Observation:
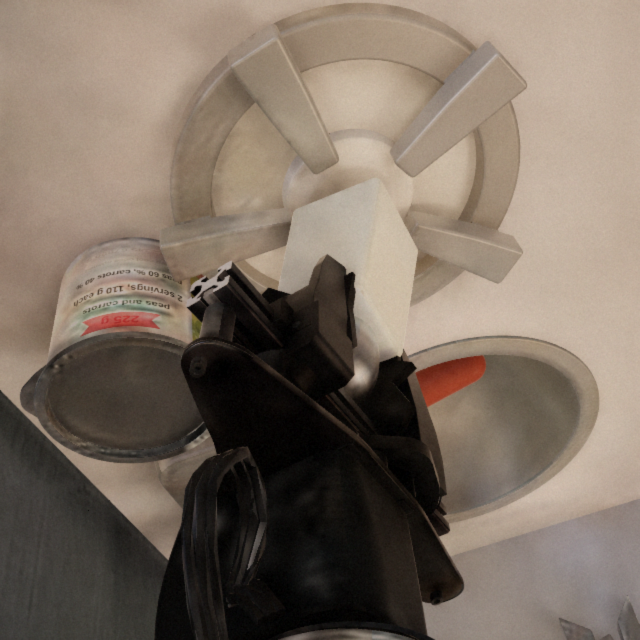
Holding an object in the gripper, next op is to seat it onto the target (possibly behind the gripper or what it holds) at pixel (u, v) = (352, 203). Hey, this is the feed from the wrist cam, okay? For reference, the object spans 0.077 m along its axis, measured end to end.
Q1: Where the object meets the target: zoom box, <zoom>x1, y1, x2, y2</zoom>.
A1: <zoom>260, 120, 480, 340</zoom>
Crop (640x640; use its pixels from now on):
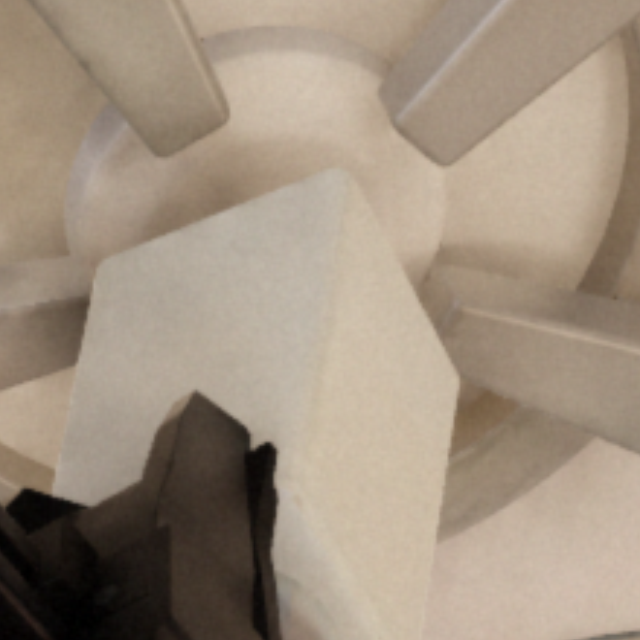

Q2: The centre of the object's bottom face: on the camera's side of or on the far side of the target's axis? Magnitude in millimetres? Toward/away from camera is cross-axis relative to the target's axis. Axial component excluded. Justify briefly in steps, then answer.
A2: Leading end at (279, 325), target at (269, 243)
Gap along the axis ≈ 18.7 mm
Pushed straight on, it lands at (250, 241)
Its miss has a component of 9.0 px towards the camera
Scale that way ≈ 6.62 px/mm
Offset = 9.0 / 6.62 = 1.4 mm
Answer: Camera's side, 1.4 mm

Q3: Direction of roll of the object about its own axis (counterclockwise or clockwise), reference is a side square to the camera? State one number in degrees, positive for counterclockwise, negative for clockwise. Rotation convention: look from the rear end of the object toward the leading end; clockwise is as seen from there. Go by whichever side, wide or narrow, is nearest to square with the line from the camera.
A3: 35

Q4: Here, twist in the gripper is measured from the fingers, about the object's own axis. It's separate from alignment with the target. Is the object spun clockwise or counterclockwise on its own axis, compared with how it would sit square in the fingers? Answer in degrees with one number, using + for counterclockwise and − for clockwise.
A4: -5

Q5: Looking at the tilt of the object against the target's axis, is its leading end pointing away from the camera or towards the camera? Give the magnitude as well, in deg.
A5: Away, 6°

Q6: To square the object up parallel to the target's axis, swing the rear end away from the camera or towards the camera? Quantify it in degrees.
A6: Away, 6°

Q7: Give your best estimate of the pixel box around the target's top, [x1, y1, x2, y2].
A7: [130, 116, 405, 359]

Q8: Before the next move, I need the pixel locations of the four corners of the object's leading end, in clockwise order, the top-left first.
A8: (89, 262), (346, 159), (466, 387), (220, 471)

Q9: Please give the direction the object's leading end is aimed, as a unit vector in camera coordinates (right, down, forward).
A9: [0.14, -0.65, 0.75]

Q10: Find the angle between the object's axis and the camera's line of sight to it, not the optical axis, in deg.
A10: 34°

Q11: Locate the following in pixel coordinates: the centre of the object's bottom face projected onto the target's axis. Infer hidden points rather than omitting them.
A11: (300, 327)

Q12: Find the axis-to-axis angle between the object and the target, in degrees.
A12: 17°
